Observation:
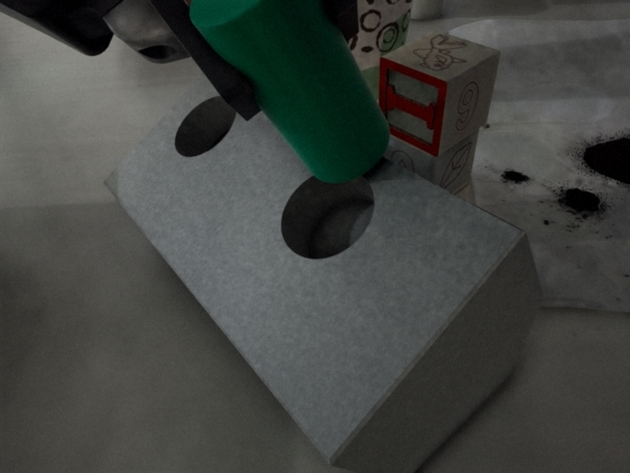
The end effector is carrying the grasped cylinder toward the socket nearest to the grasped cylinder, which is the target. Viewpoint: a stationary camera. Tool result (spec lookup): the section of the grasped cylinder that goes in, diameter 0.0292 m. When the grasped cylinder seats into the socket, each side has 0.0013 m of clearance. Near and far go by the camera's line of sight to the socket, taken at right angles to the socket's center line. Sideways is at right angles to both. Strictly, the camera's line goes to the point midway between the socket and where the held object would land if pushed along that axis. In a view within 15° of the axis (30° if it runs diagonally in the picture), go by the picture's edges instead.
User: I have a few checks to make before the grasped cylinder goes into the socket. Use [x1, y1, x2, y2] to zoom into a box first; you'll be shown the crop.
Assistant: [180, 0, 530, 350]
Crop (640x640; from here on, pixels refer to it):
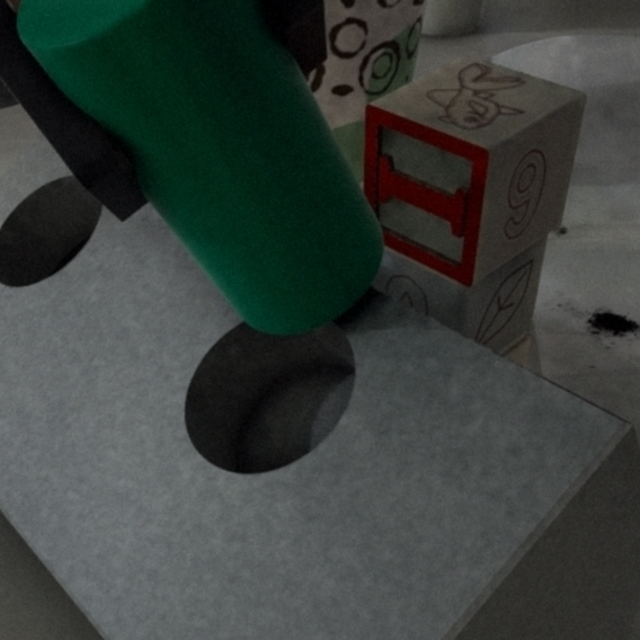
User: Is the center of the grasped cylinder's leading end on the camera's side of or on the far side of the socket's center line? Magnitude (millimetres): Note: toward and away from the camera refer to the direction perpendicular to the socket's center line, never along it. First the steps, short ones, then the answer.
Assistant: Leading end at (306, 266), socket at (266, 387)
Gap along the axis ≈ 1.9 mm
Pushed straight in, it lands at (310, 273)
Its miss has a component of 63.1 px away from the camera
Scale that way ≈ 4.29 px/mm
Offset = 63.1 / 4.29 = 14.7 mm
=> far side, 14.7 mm
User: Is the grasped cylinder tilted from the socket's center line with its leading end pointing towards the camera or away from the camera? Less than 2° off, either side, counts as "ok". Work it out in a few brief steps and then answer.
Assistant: If it were straight, the grasped cylinder would be seen about 46° from end-on
It's seen about 47° from end-on
Its tail end leans 47 - 46 = 1° away from the camera, so its leading end points towards the camera
=> ok
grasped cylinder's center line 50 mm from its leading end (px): (149, 28)
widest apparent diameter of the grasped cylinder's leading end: 167 px
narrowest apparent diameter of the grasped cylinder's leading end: 115 px
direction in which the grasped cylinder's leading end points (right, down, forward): [0.46, 0.48, 0.75]
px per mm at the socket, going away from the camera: 4.6
